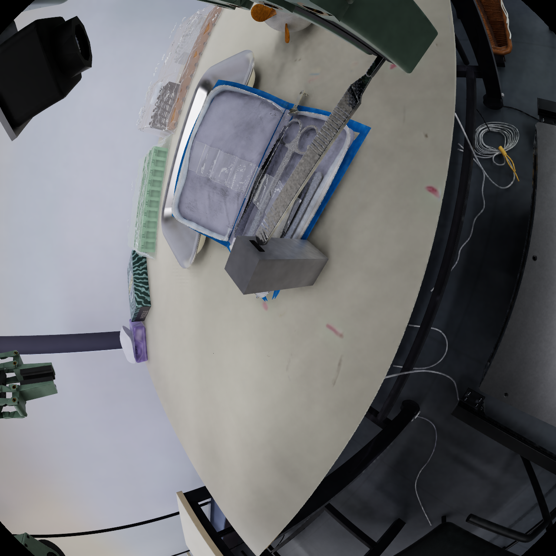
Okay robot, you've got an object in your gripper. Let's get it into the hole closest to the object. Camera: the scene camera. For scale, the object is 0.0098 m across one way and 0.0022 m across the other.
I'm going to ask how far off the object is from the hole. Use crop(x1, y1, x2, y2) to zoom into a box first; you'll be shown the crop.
crop(210, 180, 310, 280)
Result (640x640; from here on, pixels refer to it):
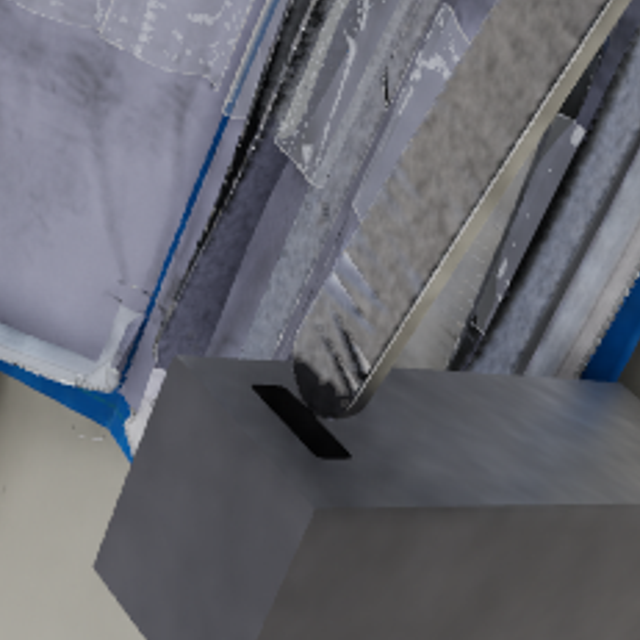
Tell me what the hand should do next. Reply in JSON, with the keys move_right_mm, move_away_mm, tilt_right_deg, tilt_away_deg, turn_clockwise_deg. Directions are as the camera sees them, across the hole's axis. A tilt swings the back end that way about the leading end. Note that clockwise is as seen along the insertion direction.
{"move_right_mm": -0.1, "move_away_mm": 0.1, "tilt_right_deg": -6, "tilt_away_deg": 16, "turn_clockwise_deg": 3}
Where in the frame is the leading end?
[311, 401]
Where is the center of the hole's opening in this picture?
[301, 421]
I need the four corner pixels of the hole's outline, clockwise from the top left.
[247, 384], [285, 385], [355, 459], [317, 458]
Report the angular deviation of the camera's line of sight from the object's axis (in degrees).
50.3 degrees
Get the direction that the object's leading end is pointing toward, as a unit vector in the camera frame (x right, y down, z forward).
[-0.45, 0.57, 0.69]
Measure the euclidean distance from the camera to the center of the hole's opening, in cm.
14.6 cm
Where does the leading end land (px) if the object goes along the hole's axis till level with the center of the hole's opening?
[301, 421]
